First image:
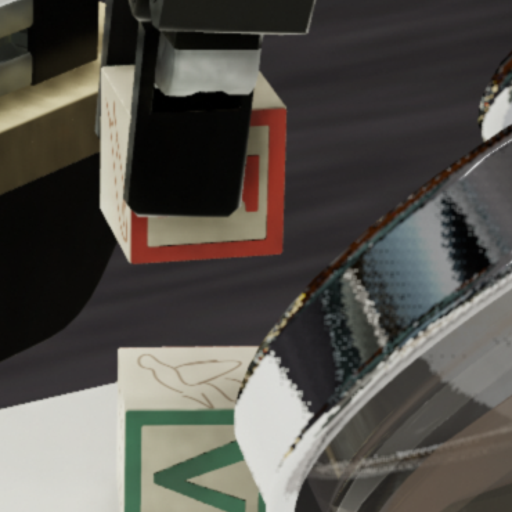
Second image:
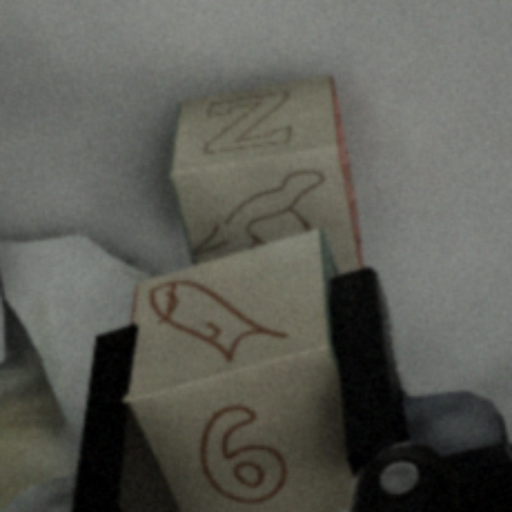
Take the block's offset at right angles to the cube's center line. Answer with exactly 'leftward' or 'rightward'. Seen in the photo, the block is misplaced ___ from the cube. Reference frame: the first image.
leftward
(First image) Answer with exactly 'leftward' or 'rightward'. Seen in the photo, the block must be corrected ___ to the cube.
rightward
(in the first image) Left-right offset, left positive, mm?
1.8 mm
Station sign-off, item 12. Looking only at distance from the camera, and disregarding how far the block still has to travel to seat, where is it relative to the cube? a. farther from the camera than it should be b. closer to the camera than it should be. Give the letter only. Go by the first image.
b
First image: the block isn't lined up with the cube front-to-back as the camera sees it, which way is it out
forward, toward the camera
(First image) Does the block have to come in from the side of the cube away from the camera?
No
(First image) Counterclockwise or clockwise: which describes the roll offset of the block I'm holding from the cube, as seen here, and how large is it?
Counterclockwise, 9°.
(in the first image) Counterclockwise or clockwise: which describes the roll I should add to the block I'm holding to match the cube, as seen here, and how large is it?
Clockwise, 9°.
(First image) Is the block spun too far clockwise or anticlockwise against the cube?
anticlockwise
